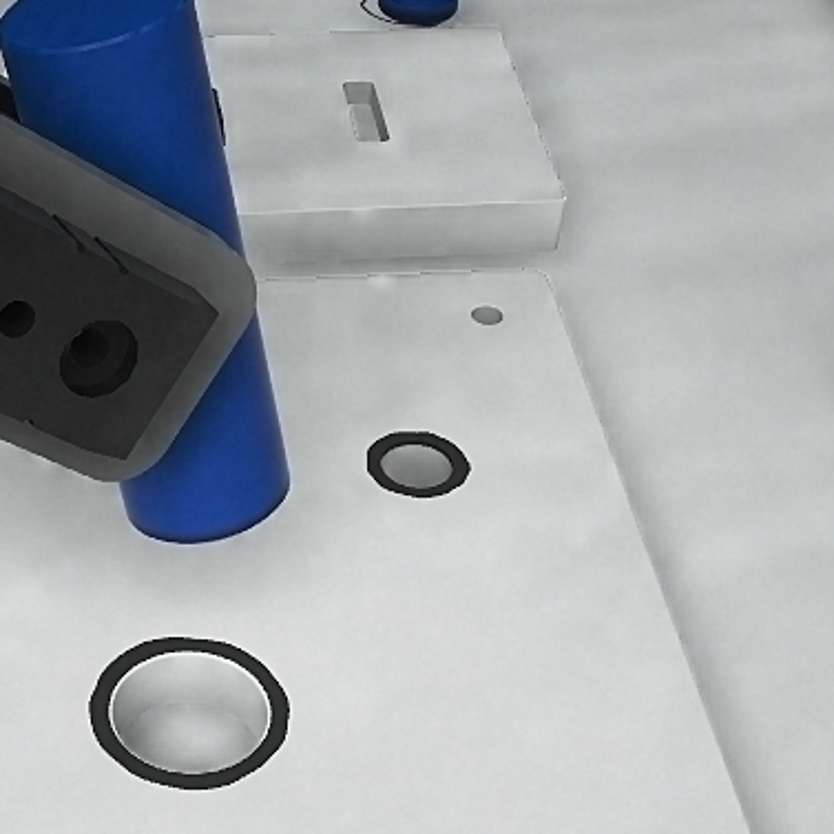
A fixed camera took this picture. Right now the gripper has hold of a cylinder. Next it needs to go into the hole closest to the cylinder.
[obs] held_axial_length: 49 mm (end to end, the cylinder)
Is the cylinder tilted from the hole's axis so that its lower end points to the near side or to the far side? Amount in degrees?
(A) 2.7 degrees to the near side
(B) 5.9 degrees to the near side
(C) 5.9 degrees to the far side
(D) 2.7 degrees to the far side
B
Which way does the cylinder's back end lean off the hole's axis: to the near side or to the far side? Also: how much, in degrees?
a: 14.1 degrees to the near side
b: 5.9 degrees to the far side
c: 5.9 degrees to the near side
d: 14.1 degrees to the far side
b
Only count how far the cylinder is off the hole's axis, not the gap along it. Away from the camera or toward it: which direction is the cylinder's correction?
Away from the camera.
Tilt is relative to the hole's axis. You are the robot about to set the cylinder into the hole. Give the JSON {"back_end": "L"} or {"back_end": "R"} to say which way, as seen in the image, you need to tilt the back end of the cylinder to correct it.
{"back_end": "R"}
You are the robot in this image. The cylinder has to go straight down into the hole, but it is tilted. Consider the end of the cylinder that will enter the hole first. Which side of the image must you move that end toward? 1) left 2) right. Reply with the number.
1
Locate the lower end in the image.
(208, 495)
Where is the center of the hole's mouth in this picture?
(189, 710)
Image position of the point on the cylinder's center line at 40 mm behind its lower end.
(116, 109)
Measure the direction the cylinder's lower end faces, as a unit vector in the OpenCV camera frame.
[0.21, 0.76, 0.62]
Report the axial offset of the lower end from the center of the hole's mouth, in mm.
32.6 mm
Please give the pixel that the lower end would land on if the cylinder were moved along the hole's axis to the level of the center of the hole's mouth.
(198, 722)
